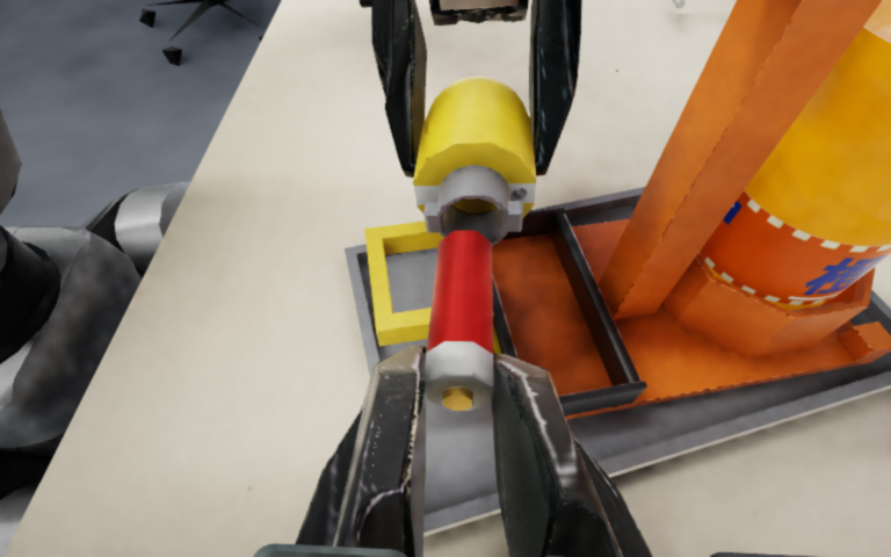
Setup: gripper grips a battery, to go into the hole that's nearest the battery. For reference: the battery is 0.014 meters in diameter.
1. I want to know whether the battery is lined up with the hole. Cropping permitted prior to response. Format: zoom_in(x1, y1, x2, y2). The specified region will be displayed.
zoom_in(310, 180, 600, 470)
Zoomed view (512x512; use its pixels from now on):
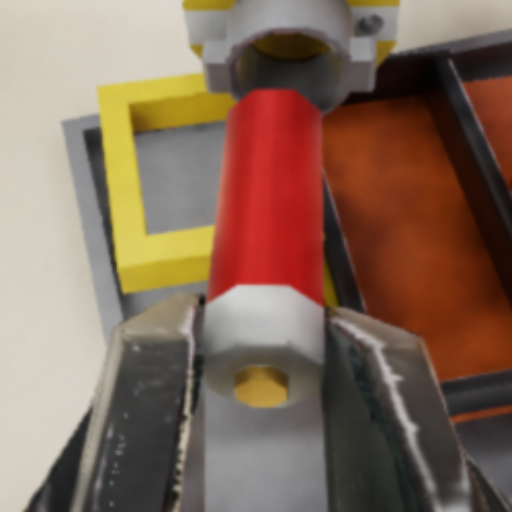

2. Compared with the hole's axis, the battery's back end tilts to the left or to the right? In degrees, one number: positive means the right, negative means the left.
0.2

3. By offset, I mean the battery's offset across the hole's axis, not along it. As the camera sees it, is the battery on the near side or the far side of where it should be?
the far side

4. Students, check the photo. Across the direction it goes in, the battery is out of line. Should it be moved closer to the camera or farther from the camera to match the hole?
Closer

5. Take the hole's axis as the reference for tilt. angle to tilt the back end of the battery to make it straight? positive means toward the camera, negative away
-4.7°

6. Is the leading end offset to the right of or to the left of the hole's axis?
Left
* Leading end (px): (274,122)
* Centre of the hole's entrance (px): (288,77)
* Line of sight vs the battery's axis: 41.7°
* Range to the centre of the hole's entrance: 12.4 cm
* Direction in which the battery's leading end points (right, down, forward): [0.06, -0.71, 0.70]
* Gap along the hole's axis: 4.6 mm
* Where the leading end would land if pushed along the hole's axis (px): (276,100)
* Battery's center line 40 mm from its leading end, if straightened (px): (262,362)
